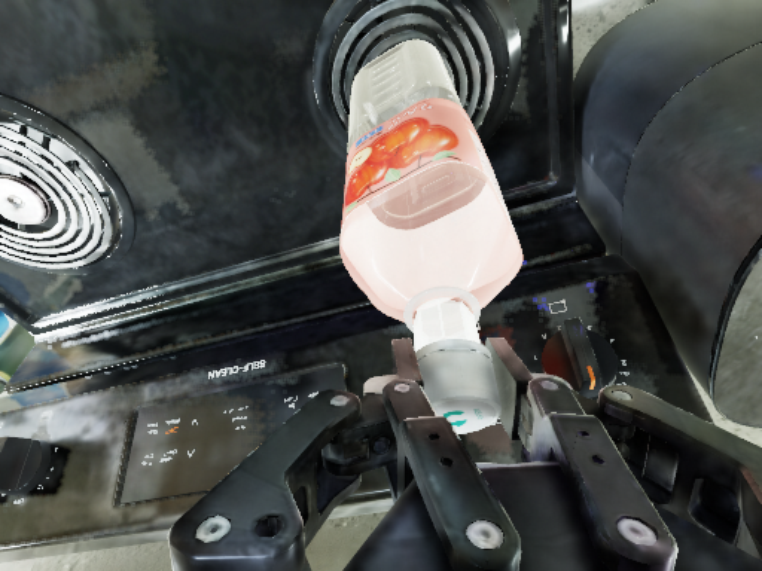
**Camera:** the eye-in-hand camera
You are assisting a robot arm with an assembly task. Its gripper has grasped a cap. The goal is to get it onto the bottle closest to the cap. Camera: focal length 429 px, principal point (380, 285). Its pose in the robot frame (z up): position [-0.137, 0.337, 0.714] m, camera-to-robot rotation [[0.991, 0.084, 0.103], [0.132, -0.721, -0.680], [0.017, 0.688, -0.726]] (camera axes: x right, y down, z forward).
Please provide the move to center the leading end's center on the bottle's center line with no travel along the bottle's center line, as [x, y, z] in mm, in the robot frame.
[0.3, -2.1, 0.0]
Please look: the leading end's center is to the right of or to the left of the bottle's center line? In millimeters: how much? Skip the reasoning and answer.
0.4 mm right
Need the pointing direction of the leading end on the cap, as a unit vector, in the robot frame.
[-0.03, 0.07, -1.00]
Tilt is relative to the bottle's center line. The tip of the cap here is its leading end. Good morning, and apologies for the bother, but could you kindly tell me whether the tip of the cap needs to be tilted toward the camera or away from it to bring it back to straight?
Away
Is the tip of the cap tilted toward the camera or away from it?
toward
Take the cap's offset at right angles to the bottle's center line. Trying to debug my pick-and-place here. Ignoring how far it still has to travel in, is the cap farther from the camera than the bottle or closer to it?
Closer
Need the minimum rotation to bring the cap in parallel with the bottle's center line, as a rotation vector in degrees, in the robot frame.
[-4, -1, 0]
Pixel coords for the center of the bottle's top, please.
(448, 356)
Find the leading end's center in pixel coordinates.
(449, 361)
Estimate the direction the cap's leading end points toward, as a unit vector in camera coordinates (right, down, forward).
[-0.03, -0.74, 0.67]
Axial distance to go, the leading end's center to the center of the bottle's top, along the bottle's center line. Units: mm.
3.6 mm
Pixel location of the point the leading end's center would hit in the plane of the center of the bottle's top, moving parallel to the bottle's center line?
(448, 353)
